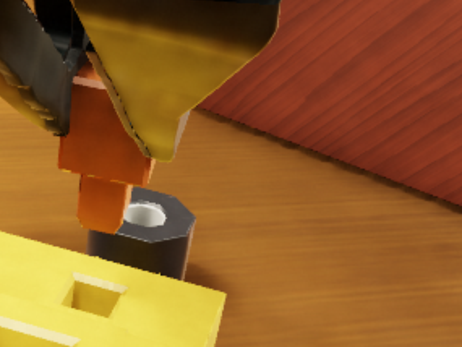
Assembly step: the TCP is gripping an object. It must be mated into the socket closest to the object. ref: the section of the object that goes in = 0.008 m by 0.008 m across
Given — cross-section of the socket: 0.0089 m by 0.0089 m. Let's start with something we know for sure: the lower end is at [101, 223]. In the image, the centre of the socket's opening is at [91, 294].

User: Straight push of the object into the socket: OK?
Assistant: Not yet. Swing the object's tail end 2.8° away from the camera, pivoting on its lower end. Turn it 5.3° clockwise, as seen from its tail end. Move the object 5.6 mm toward the camera. Then guide it straight in.

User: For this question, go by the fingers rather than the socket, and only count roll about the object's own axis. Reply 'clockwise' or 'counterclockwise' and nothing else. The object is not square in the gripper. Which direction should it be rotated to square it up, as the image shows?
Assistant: clockwise

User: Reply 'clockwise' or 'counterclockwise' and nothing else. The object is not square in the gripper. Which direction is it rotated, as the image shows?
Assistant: counterclockwise

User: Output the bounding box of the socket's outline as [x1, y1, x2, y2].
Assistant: [57, 273, 125, 316]

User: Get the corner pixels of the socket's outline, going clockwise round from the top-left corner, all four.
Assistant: [74, 273], [125, 288], [110, 316], [57, 302]

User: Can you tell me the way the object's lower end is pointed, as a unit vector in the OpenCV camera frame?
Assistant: [-0.11, 0.74, 0.66]

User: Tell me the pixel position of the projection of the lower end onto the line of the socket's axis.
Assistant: [99, 240]

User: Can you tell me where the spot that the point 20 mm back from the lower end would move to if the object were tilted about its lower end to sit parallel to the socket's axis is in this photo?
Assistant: [116, 118]

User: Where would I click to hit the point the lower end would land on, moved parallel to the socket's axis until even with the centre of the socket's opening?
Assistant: [93, 277]
